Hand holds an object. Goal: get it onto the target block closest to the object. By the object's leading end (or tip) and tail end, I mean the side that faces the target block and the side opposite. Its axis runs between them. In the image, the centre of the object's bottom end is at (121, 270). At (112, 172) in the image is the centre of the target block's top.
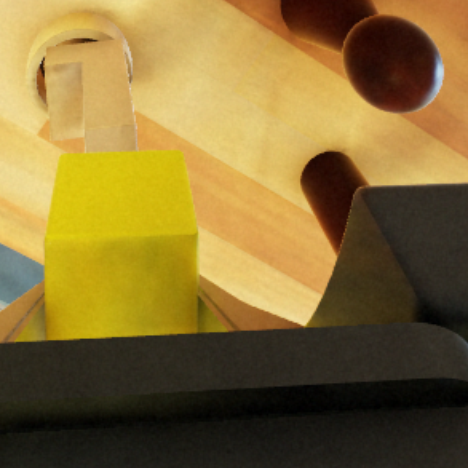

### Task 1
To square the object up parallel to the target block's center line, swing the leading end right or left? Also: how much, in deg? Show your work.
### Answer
Leading end at (121, 270)
10 mm back along its center line: (121, 305)
If it were straight, that would be at (124, 308)
The difference has a component of 2.9 px left
At about 4.63 px/mm, that's 2.9 / 4.63 = 0.6 mm
Its tail end leans asin(0.6 / 10) = 3° that way, so its leading end points right
Final answer: Left, 3°
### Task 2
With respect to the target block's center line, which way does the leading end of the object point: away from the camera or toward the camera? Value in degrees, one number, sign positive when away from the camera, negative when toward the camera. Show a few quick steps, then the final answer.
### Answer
If it were straight, the object would be seen about 43° from end-on
It's seen about 39° from end-on
Its tail end leans 43 - 39 = 4° toward the camera, so its leading end points away from the camera
Final answer: +4
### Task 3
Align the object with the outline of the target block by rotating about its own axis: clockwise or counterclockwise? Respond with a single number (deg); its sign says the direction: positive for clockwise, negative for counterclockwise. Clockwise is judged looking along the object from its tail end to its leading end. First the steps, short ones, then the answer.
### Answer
Across its leading end, its midline runs from (59, 273) to (183, 268)
Matched to the target block, that would run from (59, 278) to (182, 263)
So it's rolled about 4° clockwise
Final answer: -4
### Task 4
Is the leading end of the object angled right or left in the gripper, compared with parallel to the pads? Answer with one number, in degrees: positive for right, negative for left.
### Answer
0
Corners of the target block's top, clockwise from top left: (81, 129), (134, 122), (142, 214), (89, 222)
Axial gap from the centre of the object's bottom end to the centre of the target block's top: 35.6 mm
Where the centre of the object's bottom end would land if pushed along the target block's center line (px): (112, 171)
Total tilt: 5°
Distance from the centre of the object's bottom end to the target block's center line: 0.3 mm
